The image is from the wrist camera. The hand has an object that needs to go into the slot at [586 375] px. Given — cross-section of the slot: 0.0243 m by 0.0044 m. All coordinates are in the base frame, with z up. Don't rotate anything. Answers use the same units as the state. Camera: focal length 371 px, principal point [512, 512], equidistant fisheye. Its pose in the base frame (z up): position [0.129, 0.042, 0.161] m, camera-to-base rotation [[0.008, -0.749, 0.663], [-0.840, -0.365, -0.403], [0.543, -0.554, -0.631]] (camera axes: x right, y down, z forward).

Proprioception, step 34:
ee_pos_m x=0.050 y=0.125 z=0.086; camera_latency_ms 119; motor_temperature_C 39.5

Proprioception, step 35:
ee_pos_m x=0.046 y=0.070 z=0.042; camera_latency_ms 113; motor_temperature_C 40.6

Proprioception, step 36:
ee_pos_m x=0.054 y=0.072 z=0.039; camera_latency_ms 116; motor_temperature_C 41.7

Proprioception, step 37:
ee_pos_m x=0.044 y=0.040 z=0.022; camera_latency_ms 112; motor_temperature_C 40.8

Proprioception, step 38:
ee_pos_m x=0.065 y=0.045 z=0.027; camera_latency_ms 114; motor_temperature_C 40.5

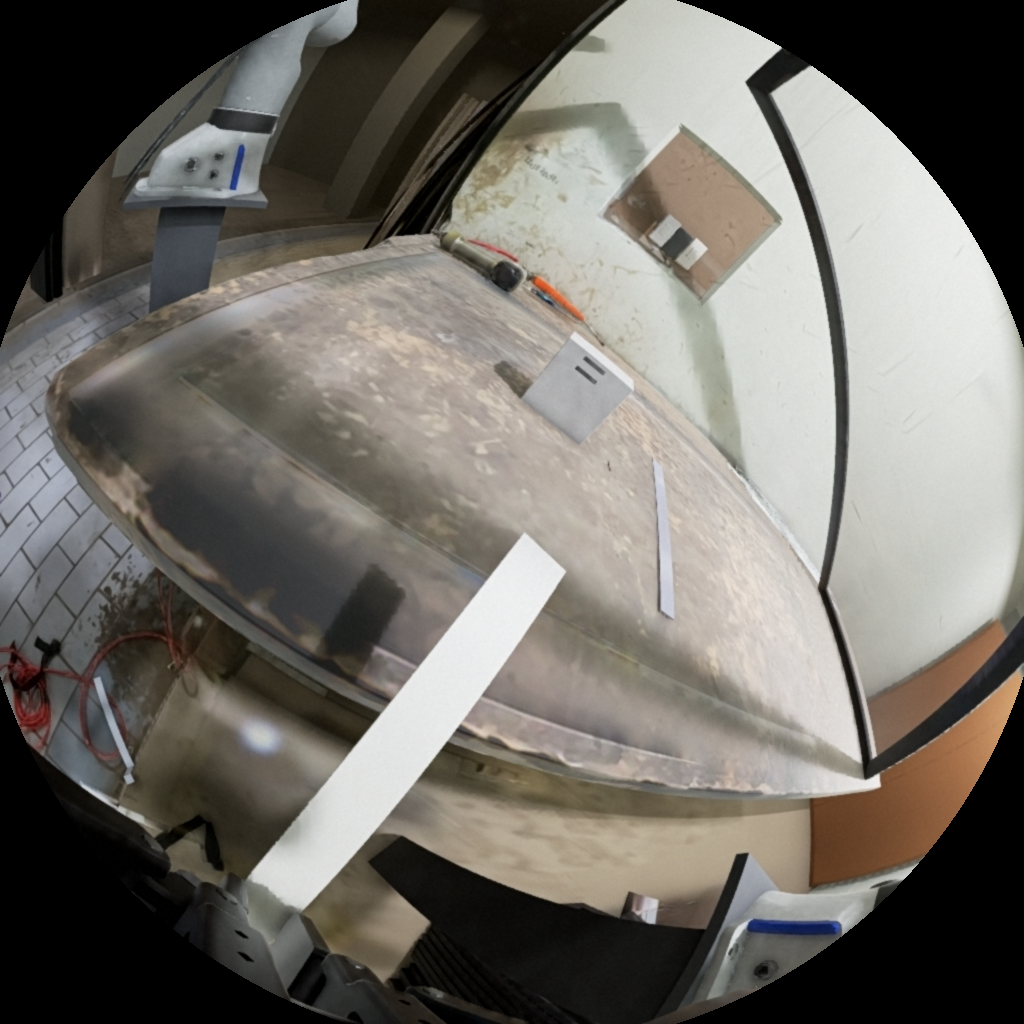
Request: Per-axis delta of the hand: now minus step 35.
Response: x=0.019 y=-0.025 z=-0.015
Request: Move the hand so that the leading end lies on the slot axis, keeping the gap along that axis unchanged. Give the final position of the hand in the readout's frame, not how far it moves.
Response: x=0.066 y=0.048 z=0.013
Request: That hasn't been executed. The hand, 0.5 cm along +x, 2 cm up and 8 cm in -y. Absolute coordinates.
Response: x=0.070 y=-0.035 z=0.047
